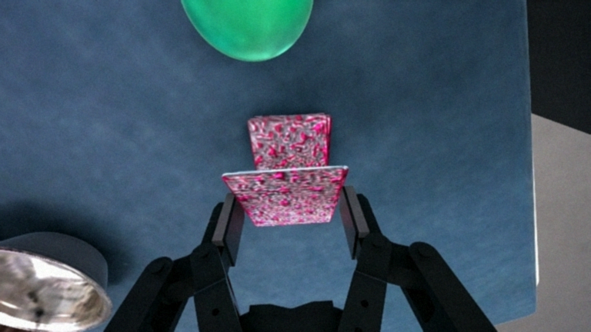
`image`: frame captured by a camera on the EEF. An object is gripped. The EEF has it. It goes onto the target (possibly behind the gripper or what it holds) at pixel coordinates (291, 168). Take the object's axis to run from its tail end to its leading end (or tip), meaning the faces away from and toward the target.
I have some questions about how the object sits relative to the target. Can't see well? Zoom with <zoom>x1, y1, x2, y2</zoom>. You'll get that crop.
<zoom>150, 62, 420, 332</zoom>
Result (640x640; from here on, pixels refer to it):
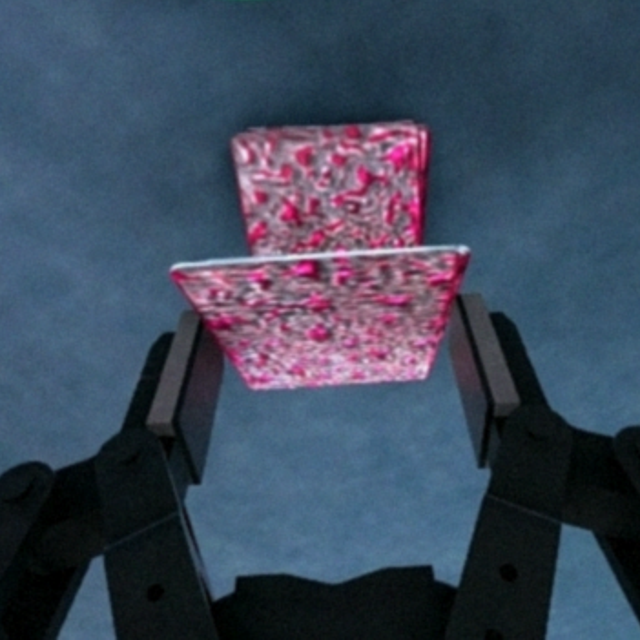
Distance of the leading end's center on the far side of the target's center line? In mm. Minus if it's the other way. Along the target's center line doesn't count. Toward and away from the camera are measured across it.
-1
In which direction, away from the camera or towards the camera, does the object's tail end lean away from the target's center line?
away
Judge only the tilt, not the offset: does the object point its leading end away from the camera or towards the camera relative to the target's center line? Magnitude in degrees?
towards, 28°
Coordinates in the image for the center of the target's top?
(335, 251)
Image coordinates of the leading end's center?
(339, 328)
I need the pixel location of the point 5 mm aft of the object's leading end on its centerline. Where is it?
(340, 345)
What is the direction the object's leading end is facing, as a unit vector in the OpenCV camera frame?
[-0.05, -0.86, 0.50]
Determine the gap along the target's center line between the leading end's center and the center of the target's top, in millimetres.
43 mm
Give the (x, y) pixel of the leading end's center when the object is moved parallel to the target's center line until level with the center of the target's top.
(335, 248)
